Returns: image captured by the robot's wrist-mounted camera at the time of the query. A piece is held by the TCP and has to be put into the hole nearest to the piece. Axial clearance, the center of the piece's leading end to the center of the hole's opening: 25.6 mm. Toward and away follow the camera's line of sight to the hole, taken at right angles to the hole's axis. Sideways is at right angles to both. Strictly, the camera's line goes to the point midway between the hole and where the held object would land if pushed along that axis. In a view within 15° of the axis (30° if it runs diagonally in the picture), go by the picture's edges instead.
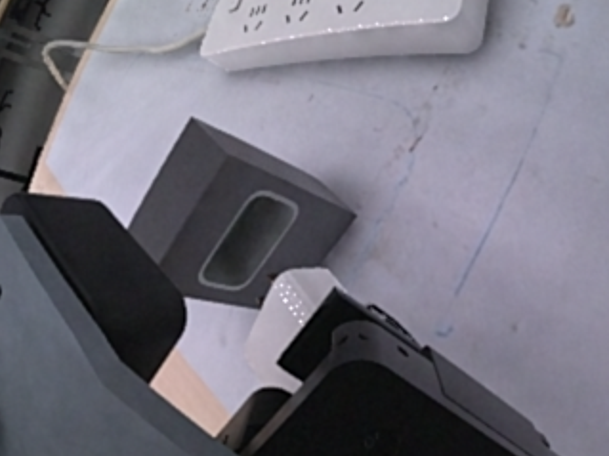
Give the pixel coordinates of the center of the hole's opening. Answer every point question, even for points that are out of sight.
[248, 244]
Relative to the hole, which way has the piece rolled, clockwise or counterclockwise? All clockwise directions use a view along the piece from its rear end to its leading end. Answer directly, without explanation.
Counterclockwise
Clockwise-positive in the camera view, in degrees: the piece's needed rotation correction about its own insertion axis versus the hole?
16°
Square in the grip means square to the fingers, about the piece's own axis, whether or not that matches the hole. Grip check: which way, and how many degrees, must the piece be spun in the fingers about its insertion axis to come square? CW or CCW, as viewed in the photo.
CW 16°
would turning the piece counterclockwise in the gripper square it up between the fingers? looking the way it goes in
no
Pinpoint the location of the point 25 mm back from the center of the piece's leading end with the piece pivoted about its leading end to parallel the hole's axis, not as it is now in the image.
[296, 327]
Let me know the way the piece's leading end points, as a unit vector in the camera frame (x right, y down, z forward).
[-0.42, -0.64, 0.64]
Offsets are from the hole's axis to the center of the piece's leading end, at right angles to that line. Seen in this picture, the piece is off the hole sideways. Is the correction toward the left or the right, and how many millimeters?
Toward the right, 4.7 mm
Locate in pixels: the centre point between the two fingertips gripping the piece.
[336, 366]
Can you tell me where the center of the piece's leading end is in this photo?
[266, 285]
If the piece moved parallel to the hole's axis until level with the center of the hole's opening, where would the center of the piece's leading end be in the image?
[239, 249]
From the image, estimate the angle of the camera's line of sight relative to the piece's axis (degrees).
53°
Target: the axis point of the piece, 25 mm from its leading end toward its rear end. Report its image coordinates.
[294, 327]
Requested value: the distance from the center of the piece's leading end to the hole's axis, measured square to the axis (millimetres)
4.8 mm
